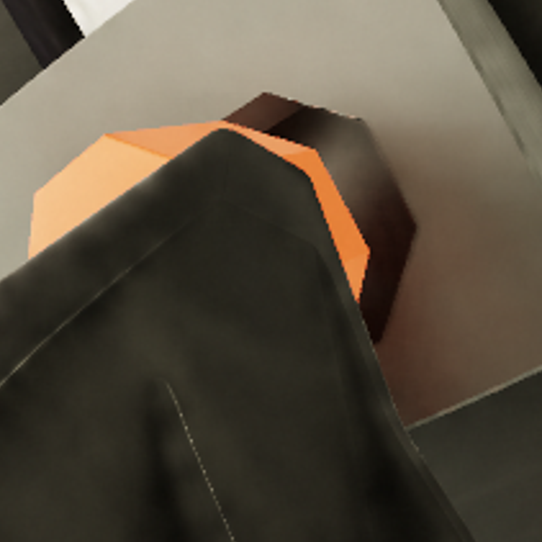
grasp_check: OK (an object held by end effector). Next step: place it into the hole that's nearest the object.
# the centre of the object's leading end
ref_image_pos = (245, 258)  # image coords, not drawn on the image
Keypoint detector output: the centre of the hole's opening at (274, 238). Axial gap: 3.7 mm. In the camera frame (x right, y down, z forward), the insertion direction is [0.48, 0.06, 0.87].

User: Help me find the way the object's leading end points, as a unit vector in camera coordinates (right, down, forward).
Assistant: [0.55, -0.12, 0.83]
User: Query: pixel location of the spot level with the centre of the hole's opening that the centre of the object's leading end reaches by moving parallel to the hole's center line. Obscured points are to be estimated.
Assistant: (260, 257)
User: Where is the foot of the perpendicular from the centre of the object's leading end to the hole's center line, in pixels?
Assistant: (259, 238)
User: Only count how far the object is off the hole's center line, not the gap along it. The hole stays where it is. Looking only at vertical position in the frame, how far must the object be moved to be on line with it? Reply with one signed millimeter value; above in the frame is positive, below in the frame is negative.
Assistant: +2 mm
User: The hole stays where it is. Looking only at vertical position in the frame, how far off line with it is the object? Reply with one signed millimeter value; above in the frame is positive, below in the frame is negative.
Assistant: -2 mm
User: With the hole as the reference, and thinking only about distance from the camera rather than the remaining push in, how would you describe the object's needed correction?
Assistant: Closer to the camera
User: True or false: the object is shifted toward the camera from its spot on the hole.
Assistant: False
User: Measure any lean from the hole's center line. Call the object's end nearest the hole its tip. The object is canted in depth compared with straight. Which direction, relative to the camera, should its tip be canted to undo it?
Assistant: Away from the camera
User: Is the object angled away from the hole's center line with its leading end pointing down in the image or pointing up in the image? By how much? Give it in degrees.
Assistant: 9° up
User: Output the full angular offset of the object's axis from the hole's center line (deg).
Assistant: 11
